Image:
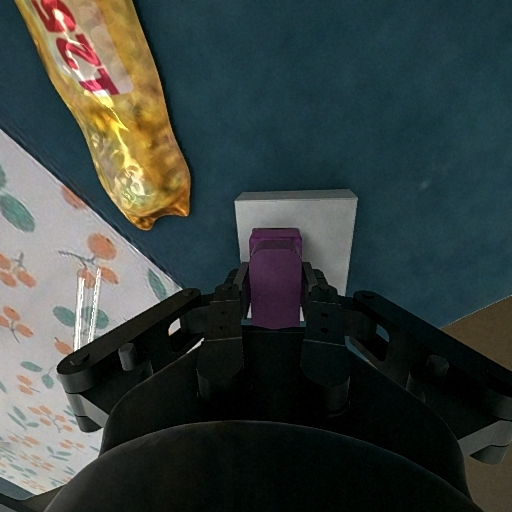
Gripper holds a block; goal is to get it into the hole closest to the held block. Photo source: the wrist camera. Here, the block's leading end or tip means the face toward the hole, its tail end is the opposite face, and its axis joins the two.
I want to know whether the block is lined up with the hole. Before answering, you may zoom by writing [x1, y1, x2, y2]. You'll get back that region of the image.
[200, 150, 360, 310]
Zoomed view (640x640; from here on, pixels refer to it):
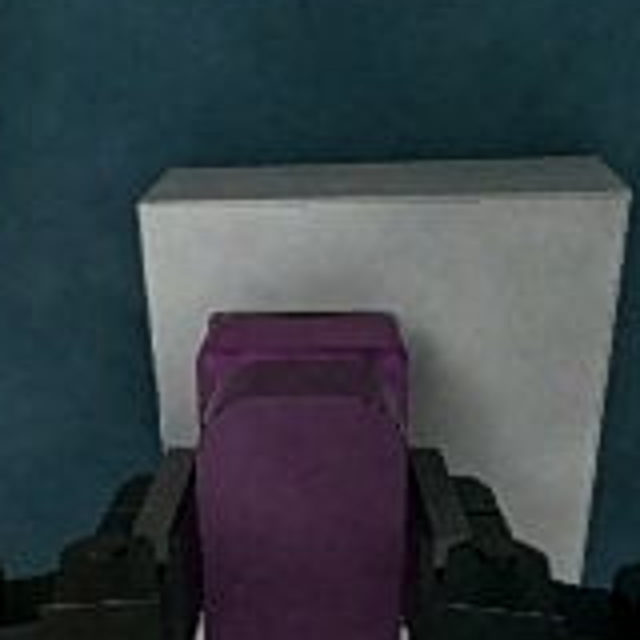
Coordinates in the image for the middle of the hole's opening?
(306, 477)
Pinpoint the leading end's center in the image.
(302, 491)
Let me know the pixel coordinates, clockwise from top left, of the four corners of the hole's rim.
(206, 311), (400, 310), (393, 622), (229, 613)
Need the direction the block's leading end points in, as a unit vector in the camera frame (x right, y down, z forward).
[0.08, -0.33, 0.94]
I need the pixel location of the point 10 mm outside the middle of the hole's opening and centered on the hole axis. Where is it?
(301, 506)
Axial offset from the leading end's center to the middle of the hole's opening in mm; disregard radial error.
5 mm
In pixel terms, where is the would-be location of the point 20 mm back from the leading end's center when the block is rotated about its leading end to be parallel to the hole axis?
(291, 556)
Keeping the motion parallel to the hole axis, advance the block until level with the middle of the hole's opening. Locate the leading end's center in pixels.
(305, 476)
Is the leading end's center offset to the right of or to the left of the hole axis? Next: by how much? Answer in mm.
0 mm
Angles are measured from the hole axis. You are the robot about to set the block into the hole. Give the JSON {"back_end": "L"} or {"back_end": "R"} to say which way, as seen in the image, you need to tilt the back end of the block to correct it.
{"back_end": "L"}
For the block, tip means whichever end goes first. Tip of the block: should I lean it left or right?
Right.
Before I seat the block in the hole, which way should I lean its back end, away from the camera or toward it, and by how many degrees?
Away from the camera, by 8 degrees.
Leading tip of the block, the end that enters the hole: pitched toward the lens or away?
Away
